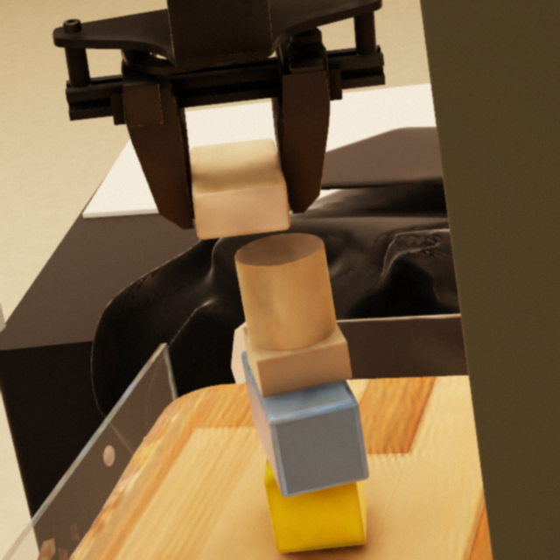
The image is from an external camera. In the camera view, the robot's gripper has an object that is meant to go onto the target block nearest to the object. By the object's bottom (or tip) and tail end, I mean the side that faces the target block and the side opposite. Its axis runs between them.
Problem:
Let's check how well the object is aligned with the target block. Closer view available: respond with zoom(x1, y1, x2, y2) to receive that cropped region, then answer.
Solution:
zoom(160, 50, 460, 350)
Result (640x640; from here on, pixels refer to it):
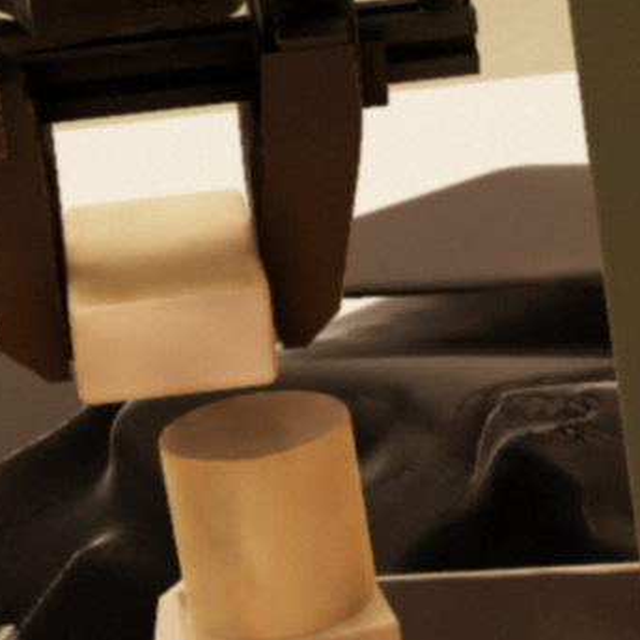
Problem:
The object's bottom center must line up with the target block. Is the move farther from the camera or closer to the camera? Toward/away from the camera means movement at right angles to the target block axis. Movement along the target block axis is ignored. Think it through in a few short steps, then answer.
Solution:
Bottom at [171, 340], target block at [253, 424]
Gap along the axis ≈ 12.1 mm
Pushed straight on, it lands at [184, 414]
Its miss has a component of 21.6 px farther from the camera
Scale that way ≈ 2.21 px/mm
Offset = 21.6 / 2.21 = 9.8 mm
Answer: closer
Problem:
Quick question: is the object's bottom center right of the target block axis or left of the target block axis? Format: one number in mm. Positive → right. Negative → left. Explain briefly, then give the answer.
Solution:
Bottom at [171, 340], target block at [253, 424]
Gap along the axis ≈ 12.1 mm
Pushed straight on, it lands at [184, 414]
Its miss has a component of 66.9 px left
Scale that way ≈ 6.56 px/mm
Offset = 66.9 / 6.56 = 10.2 mm
Answer: -10.2
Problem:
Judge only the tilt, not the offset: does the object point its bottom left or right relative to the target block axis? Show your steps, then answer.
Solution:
Bottom at [171, 340]
10 mm back along its center line: [163, 277]
If it were straight, that would be at [160, 279]
The difference has a component of 3.9 px right
At about 6.6 px/mm, that's 3.9 / 6.6 = 0.6 mm
Its tail end leans asin(0.6 / 10) = 3° that way, so its bottom points left
Answer: left
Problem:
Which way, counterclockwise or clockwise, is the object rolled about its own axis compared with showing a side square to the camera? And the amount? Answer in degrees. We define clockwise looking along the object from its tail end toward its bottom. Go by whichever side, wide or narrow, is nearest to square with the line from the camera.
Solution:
1 degree counterclockwise
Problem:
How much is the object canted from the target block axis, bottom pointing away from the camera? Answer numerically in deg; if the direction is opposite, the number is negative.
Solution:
-3
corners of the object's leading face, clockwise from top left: [73, 300], [252, 279], [279, 385], [80, 409]
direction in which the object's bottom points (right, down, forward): [0.10, 0.95, 0.31]
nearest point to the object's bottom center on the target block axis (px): [240, 349]
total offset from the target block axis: 14.1 mm
